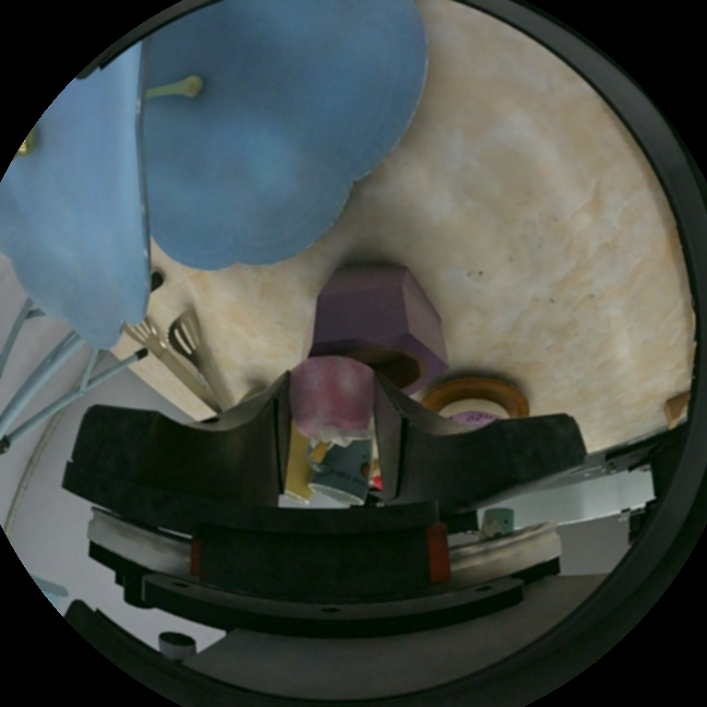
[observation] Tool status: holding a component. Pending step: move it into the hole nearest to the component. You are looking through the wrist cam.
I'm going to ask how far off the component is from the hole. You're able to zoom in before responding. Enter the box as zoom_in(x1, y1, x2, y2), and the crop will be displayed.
zoom_in(200, 260, 490, 550)
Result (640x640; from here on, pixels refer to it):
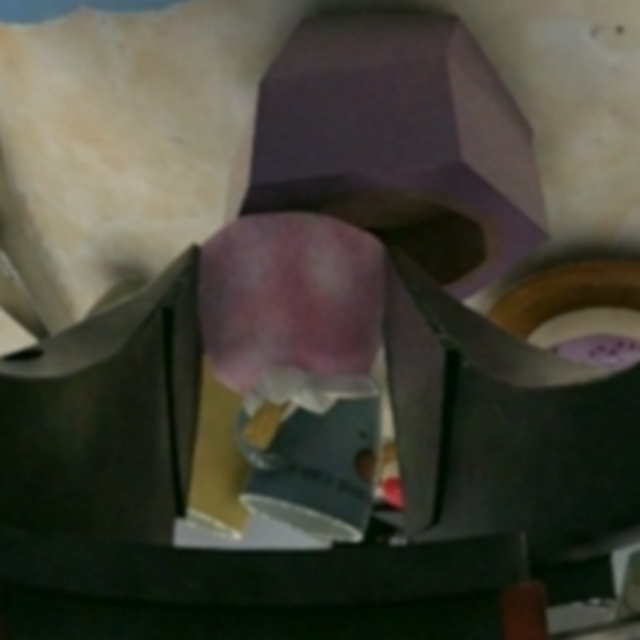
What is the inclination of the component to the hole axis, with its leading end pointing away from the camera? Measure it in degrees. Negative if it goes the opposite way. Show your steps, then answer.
If it were straight, the component would be seen about 65° from end-on
It's seen about 59° from end-on
Its tail end leans 65 - 59 = 6° closer to the camera, so its leading end points farther from the camera
So: +6
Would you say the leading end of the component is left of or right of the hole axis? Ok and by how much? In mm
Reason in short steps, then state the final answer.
Leading end at (292, 267), hole at (379, 256)
Gap along the axis ≈ 3.8 mm
Pushed straight in, it lands at (293, 255)
Its miss has a component of 86.9 px left
Scale that way ≈ 3.67 px/mm
Offset = 86.9 / 3.67 = 23.7 mm
So: left, 23.7 mm
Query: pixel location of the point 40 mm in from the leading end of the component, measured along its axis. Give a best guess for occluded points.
(290, 411)
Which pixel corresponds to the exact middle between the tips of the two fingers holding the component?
(291, 239)
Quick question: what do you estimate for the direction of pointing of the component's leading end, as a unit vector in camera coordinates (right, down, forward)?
[-0.02, -0.80, 0.59]
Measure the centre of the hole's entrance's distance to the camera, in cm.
16.4 cm
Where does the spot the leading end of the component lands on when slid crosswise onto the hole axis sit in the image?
(380, 269)
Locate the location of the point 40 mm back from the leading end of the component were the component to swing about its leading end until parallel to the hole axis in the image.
(288, 415)
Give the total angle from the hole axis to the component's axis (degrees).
6 degrees
